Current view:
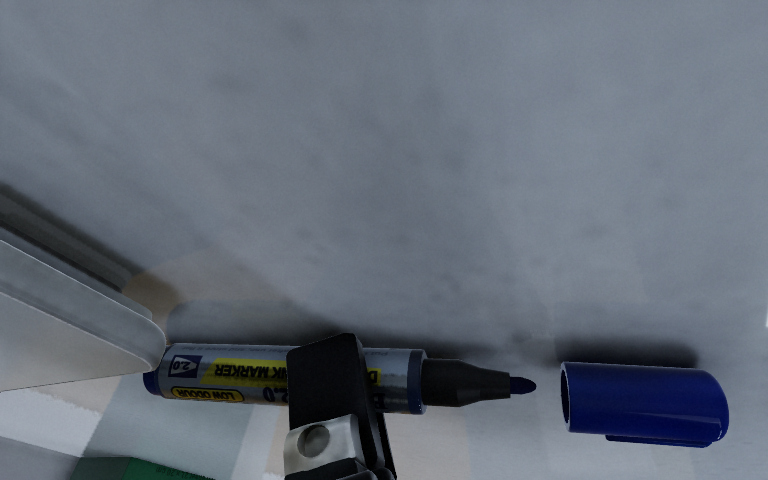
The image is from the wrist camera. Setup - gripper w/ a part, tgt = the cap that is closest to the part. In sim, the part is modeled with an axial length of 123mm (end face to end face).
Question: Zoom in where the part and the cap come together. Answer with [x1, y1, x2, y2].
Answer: [420, 320, 580, 480]
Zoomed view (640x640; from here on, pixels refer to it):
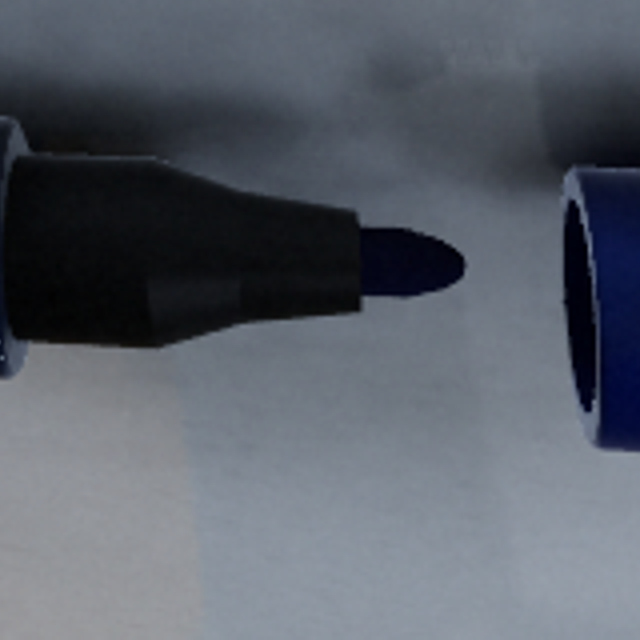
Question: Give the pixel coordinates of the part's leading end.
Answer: (466, 265)
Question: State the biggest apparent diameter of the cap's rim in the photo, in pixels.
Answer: 217 px
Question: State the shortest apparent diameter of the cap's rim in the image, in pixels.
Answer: 28 px
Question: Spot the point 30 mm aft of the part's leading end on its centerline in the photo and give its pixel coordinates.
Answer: (30, 246)
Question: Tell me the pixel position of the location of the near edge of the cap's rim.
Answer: (594, 305)
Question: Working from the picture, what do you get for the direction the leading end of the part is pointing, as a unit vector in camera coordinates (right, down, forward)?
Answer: [0.97, -0.04, -0.25]
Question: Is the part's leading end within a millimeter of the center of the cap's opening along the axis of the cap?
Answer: no
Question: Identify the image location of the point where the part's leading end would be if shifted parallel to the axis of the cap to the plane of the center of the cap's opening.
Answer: (577, 271)
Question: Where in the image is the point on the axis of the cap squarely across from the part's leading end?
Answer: (468, 297)
